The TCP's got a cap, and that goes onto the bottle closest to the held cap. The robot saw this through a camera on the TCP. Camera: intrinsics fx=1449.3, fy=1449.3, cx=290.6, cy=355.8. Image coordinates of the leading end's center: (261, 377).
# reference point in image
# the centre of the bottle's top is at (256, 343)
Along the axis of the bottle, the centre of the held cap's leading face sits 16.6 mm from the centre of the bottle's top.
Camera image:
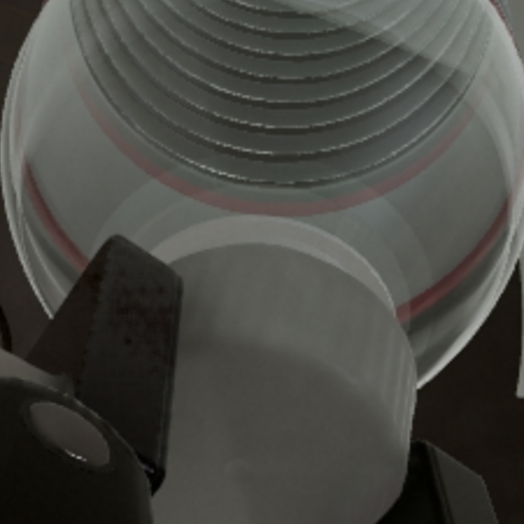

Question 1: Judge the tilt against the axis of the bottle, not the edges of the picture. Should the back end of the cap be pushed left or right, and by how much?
Right, 6°

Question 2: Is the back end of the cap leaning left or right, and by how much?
Left, 6°

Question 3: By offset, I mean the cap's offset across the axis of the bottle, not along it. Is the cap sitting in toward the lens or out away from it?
in

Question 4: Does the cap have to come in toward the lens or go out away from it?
out
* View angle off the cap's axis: 38°
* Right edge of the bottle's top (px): (398, 353)
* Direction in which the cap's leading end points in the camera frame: [0.12, -0.58, 0.80]

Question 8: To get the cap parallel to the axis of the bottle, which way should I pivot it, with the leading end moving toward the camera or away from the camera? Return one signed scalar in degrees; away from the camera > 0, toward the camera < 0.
0
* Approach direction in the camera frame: [0.03, -0.60, 0.80]
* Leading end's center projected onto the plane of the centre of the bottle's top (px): (268, 274)

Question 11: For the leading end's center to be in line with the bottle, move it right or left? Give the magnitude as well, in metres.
0.0007 m left

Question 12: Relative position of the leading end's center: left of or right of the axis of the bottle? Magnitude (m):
0.0007 m right
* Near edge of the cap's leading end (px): (271, 246)
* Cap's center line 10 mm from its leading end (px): (244, 449)
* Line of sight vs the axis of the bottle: 36°
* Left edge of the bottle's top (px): (113, 332)
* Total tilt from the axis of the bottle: 6°
